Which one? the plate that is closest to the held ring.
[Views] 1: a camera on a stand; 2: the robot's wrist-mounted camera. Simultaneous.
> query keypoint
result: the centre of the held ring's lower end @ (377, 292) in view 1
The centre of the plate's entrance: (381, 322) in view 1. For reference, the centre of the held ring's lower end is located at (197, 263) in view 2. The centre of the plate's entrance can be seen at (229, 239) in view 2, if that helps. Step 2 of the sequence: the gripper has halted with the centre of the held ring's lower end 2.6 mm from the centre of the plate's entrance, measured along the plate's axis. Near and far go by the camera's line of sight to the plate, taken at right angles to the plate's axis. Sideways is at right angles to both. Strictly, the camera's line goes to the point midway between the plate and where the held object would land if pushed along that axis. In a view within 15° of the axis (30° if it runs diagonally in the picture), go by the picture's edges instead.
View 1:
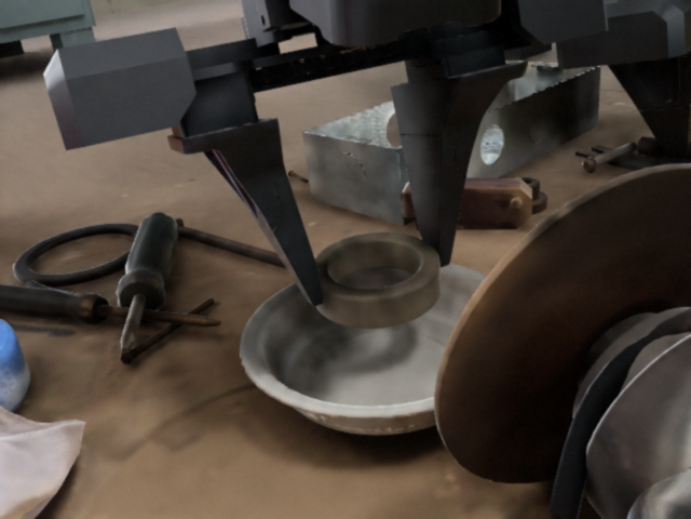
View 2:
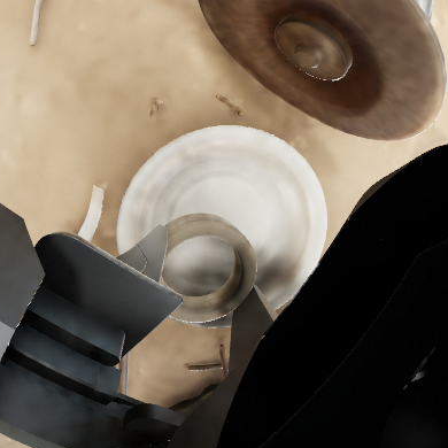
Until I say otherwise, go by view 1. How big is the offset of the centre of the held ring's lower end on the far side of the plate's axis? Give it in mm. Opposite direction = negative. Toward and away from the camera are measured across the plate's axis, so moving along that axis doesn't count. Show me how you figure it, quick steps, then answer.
View 1: leading end at (377, 292), plate at (381, 322)
View 2: leading end at (197, 263), plate at (229, 239)
Let g be the gap along the axis, d the offset away from view 1's camera, and s the offset to the right in view 1
s ≈ -0.6 mm
In view 1 it looks 11.7 mm out along the axis: 0.85 g + 0.52 d = 11.7
In view 2 it looks -18.1 mm across the axis (right is positive): -1.0 d - 0.05 s = -18.1
Solving: g = 2.7 mm, d = 18.1 mm
Answer: 18.1
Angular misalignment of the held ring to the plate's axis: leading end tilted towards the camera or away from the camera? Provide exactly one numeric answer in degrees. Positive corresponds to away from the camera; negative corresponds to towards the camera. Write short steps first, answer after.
Leading end at (377, 292)
10 mm back along its center line: (375, 270)
If it were straight, that would be at (374, 269)
The difference has a component of 0.8 px towards the camera
At about 1.19 px/mm, that's 0.8 / 1.19 = 0.7 mm
Its back end leans asin(0.7 / 10) = 4° that way, so its leading end points away from the camera
Answer: 4
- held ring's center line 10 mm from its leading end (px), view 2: (201, 272)
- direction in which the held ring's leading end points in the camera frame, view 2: [-0.14, -0.31, 0.94]
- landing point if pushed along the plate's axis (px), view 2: (197, 260)
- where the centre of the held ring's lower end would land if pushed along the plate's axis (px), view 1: (377, 298)
